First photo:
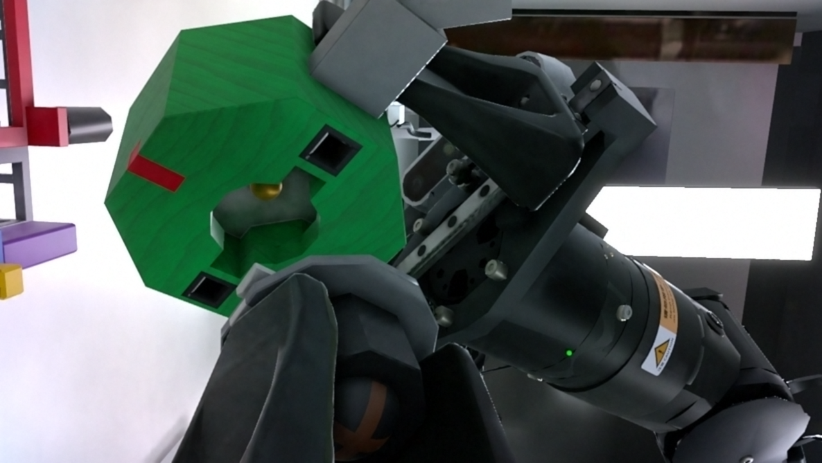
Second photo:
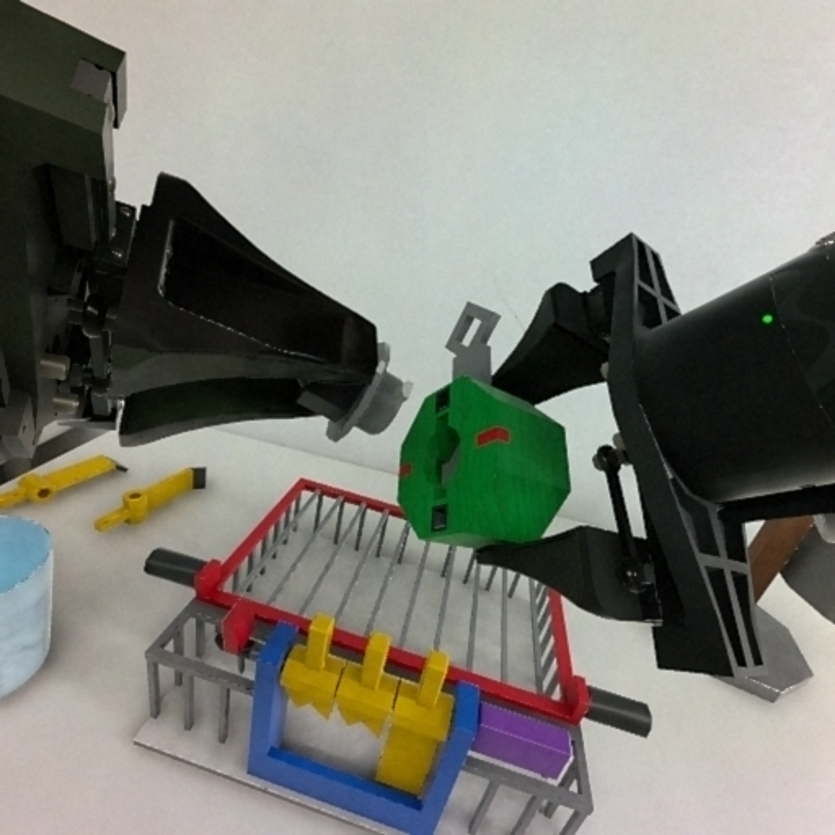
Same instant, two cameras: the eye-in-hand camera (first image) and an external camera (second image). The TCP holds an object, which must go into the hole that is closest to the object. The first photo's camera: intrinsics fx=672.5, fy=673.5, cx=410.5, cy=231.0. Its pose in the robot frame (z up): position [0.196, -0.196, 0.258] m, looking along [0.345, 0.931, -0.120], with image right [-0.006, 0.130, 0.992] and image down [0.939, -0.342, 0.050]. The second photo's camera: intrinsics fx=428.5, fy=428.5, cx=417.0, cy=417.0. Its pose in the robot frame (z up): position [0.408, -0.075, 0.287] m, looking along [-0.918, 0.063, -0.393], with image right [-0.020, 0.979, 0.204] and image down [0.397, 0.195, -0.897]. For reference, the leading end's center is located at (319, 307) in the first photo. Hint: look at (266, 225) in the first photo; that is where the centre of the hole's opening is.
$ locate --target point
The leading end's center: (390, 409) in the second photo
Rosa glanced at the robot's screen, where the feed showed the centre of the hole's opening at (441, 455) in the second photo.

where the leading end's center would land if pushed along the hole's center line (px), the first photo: (312, 212)

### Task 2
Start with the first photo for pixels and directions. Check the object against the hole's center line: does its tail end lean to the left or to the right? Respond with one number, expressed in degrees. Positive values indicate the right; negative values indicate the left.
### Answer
6

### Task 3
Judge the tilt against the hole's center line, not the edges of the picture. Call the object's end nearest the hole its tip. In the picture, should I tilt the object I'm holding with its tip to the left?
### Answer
No

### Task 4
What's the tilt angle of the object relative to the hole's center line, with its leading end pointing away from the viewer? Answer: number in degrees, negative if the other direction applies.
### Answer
14

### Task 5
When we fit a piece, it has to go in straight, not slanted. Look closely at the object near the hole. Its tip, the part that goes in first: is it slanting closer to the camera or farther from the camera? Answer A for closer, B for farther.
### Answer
B
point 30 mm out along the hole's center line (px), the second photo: (379, 437)

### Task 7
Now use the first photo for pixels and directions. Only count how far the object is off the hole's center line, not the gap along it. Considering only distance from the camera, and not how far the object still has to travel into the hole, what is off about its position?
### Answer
It is too close to the camera

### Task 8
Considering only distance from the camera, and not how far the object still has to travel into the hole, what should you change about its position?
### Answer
Move it farther from the camera
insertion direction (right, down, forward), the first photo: [-0.16, -0.67, 0.73]
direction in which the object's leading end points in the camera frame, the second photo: [0.81, 0.47, 0.35]
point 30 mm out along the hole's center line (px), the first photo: (266, 321)
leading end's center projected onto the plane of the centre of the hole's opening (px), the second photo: (451, 430)
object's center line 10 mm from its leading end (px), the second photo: (367, 397)
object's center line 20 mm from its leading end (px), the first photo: (336, 370)
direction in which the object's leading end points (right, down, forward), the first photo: [-0.27, -0.47, 0.84]
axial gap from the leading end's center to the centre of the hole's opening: 30.1 mm

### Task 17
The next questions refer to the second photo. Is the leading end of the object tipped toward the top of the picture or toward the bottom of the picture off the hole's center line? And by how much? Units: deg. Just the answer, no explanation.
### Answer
11° down

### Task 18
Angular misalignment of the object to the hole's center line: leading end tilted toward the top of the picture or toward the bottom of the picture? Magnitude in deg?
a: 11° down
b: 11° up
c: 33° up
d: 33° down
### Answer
a

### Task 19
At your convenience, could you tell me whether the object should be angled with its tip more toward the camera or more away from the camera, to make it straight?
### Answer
Away

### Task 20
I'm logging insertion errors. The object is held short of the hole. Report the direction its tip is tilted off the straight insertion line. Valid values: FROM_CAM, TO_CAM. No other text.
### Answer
TO_CAM
